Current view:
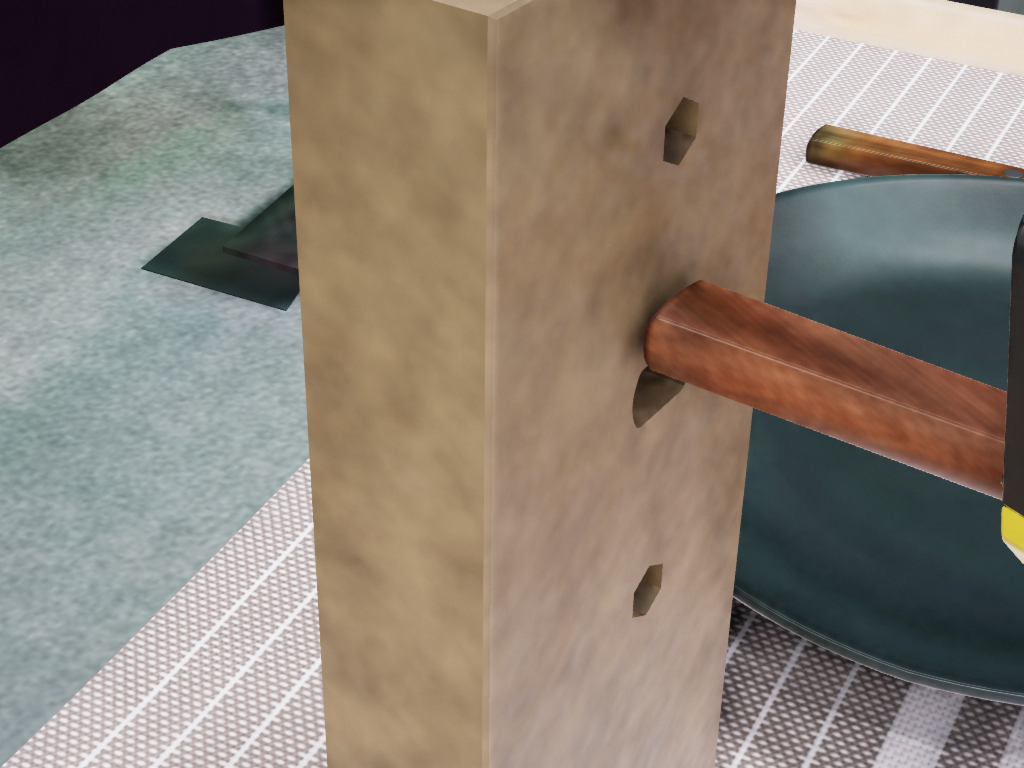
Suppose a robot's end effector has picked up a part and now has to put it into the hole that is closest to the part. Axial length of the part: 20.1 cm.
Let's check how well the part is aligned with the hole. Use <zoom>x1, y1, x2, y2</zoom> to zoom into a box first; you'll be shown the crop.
<zoom>480, 110, 900, 530</zoom>
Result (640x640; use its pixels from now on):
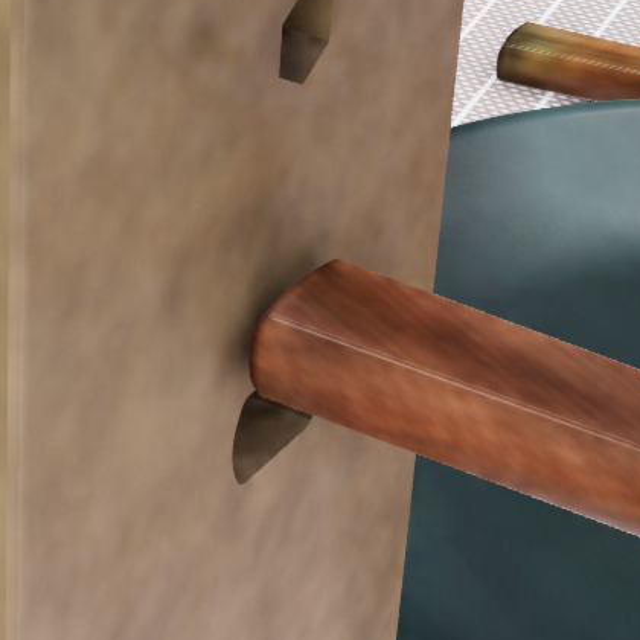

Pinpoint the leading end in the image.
[277, 318]

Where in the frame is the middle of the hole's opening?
[278, 411]

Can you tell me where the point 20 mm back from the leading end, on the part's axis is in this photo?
[462, 386]

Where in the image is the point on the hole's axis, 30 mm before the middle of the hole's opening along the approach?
[551, 515]

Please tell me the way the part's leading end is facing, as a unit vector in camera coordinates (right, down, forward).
[-0.82, -0.33, 0.46]

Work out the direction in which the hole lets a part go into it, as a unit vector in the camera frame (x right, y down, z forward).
[-0.82, -0.33, 0.47]

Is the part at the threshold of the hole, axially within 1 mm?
yes

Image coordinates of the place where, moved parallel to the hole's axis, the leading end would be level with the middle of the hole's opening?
[272, 317]

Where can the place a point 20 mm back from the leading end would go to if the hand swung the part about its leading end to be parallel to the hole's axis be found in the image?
[462, 385]

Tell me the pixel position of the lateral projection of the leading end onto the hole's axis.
[283, 413]

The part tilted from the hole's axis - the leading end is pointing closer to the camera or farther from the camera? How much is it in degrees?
0.1° closer

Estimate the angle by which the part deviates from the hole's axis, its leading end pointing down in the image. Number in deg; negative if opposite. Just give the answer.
-0.1

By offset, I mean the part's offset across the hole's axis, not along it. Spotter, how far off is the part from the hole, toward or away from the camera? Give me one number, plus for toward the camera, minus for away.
+9.5 mm
